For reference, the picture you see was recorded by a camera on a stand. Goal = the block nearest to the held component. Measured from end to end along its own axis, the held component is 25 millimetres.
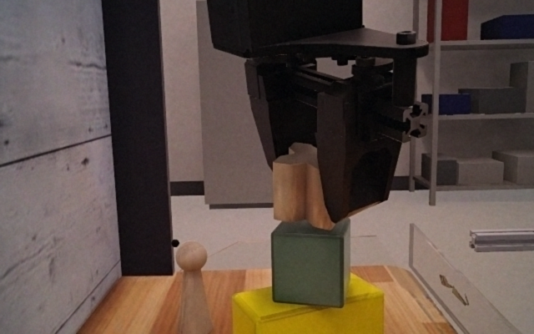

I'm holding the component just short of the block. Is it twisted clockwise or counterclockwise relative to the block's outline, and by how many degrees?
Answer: Clockwise, 9 degrees.
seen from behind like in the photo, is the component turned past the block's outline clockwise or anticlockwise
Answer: clockwise
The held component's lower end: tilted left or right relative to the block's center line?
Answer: left
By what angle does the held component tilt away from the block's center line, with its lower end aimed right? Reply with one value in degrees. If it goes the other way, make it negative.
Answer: -2
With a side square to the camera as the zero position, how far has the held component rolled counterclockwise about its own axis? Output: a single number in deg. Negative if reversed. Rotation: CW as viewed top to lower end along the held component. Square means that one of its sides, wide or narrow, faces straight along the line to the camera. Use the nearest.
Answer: -18
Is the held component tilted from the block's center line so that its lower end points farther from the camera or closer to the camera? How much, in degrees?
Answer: 14° farther
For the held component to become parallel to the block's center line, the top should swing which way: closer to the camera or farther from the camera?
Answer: farther
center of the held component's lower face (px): (311, 211)
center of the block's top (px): (312, 223)
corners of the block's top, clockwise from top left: (286, 213), (350, 216), (343, 236), (269, 232)
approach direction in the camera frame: [0.02, 0.99, 0.16]
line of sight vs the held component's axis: 62°
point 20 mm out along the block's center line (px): (311, 176)
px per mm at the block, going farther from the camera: 0.7
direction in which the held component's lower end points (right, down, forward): [0.02, 0.92, 0.39]
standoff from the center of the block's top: 5.3 mm
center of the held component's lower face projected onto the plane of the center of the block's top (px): (311, 223)
